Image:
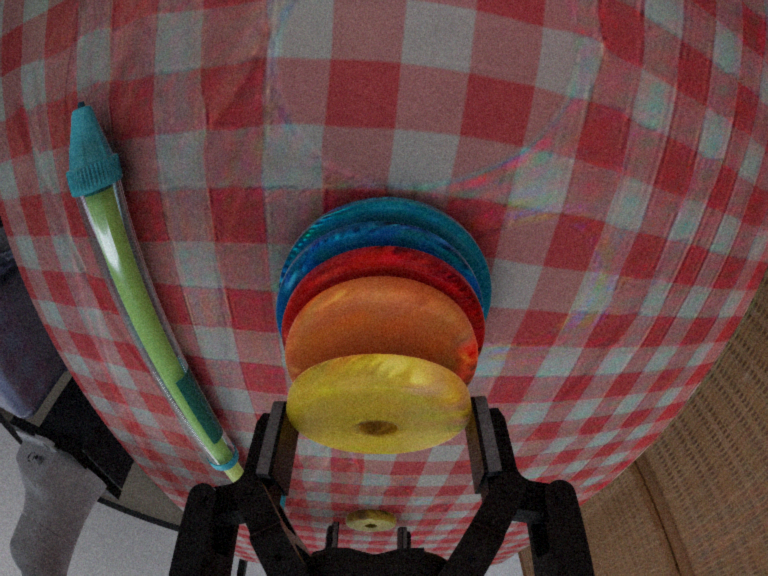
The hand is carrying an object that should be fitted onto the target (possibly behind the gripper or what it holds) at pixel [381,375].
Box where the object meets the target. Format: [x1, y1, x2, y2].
[210, 190, 550, 530]
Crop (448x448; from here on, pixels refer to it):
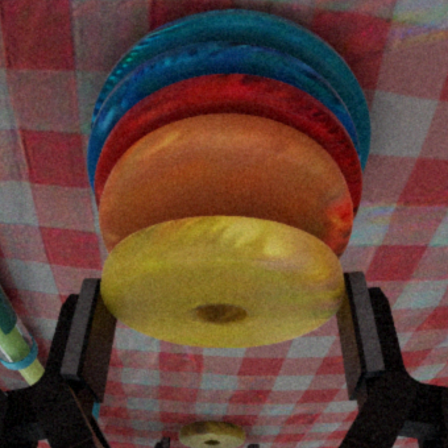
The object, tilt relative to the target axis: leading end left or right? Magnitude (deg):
Right, 0.8 deg
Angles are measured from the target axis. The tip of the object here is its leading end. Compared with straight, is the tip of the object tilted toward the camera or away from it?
The tip is tilted 11.6° toward the camera.
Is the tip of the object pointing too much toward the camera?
Yes
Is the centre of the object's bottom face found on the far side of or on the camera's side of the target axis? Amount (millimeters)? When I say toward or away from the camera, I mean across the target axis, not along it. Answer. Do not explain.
Far side, 6.0 mm
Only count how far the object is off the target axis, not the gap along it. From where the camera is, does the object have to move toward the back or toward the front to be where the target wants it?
front
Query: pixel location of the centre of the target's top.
[226, 244]
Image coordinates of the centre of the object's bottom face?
[222, 275]
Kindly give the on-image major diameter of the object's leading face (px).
227 px
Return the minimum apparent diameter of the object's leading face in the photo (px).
104 px
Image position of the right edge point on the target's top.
[349, 240]
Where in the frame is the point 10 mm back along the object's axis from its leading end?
[222, 303]
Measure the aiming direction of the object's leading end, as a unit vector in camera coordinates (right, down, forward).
[0.00, -0.70, 0.71]
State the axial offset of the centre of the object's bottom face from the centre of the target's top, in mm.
8.8 mm
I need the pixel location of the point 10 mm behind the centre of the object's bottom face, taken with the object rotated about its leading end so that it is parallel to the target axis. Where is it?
[222, 300]
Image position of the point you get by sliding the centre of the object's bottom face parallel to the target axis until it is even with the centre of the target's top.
[222, 256]
